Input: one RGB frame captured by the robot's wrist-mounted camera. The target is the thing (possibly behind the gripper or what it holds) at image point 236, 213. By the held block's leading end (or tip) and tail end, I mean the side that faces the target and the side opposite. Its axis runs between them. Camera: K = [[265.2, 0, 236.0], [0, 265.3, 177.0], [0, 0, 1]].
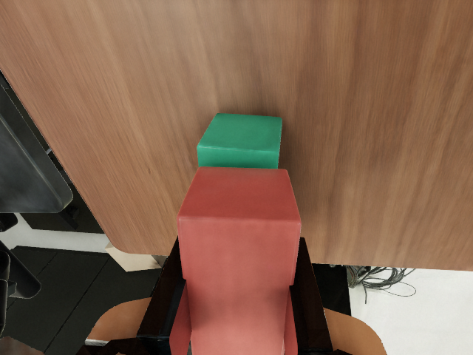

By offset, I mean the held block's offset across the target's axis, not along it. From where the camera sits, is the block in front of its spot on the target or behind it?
behind
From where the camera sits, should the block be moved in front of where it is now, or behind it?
in front
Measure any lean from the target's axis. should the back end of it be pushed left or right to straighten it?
left
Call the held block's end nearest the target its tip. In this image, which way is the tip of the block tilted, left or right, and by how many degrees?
Left, 5 degrees
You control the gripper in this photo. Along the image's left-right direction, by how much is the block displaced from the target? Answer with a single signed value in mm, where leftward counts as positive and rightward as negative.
-4.1 mm
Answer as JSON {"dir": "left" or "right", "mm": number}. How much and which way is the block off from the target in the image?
{"dir": "right", "mm": 4.1}
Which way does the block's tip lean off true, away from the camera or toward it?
Away
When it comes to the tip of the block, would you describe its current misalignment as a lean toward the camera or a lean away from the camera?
Away
